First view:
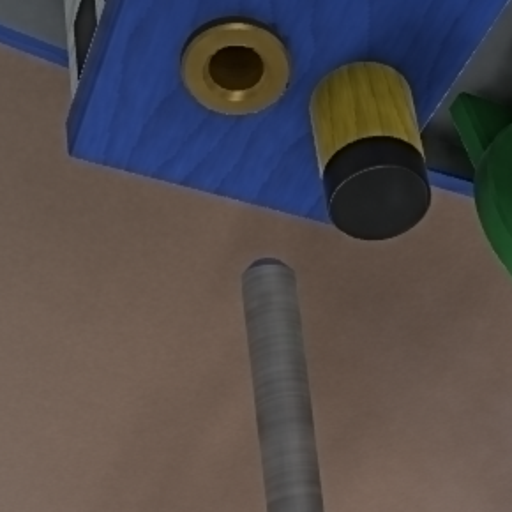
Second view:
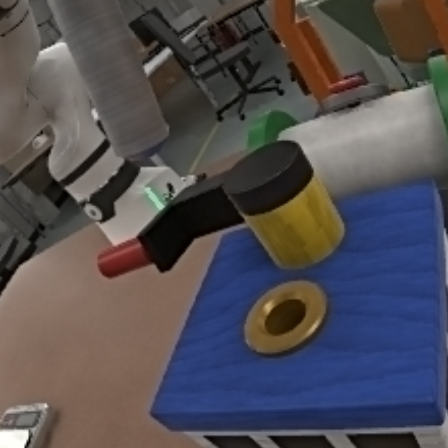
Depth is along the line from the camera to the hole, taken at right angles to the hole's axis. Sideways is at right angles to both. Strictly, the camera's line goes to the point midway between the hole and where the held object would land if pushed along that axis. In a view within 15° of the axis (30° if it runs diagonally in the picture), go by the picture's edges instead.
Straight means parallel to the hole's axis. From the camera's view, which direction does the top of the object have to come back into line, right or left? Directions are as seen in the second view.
Left

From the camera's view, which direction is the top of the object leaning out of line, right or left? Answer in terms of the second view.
Right

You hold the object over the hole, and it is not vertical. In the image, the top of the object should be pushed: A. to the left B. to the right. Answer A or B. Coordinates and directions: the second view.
A

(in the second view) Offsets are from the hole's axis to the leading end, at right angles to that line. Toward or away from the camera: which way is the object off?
Away from the camera

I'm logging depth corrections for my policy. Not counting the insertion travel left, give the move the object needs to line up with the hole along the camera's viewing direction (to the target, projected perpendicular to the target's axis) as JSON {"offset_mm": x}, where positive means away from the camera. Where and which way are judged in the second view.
{"offset_mm": -0.6}

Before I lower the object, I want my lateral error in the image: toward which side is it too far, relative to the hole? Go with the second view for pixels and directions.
The left.

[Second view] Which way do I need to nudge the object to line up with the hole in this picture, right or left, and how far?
Right, 1.4 mm

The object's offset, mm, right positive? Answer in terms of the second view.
-1.4 mm
